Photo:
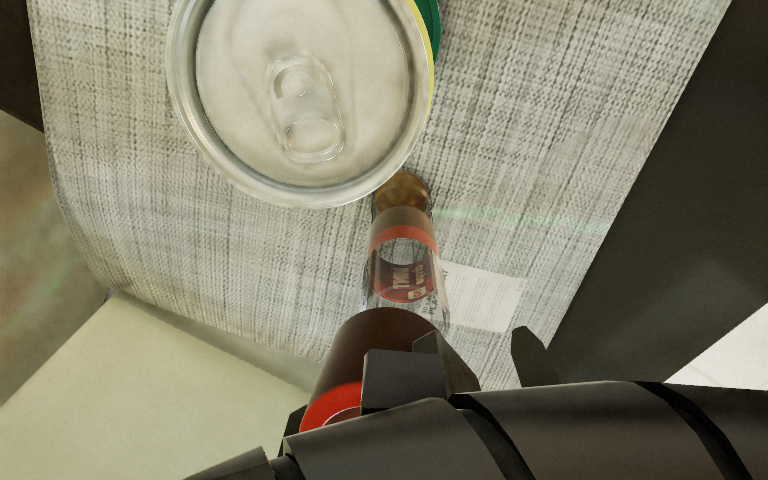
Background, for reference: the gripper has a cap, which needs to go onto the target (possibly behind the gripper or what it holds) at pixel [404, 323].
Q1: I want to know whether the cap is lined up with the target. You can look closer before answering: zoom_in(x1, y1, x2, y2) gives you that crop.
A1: zoom_in(250, 230, 500, 480)
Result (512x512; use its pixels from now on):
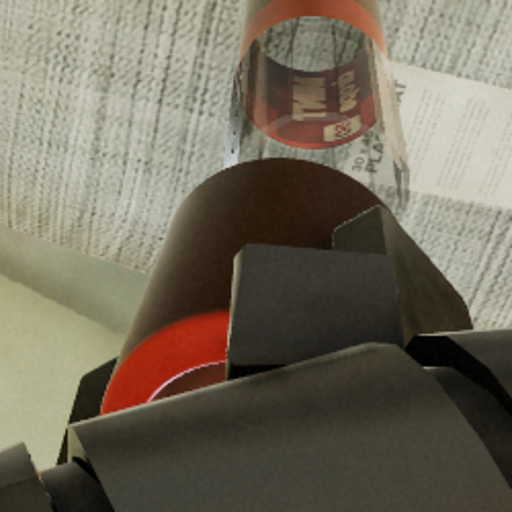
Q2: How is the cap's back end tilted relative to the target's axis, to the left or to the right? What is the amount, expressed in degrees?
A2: 5° left
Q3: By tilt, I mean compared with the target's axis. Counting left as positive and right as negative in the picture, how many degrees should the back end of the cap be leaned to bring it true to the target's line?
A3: -5°
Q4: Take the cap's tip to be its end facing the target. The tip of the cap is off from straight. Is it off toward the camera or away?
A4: away
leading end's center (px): (287, 270)
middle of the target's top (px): (316, 191)
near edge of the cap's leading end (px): (288, 156)
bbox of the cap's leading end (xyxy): [164, 156, 414, 376]
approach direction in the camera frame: [0.03, -0.46, 0.89]
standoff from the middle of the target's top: 20.8 mm
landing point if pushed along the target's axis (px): (288, 186)
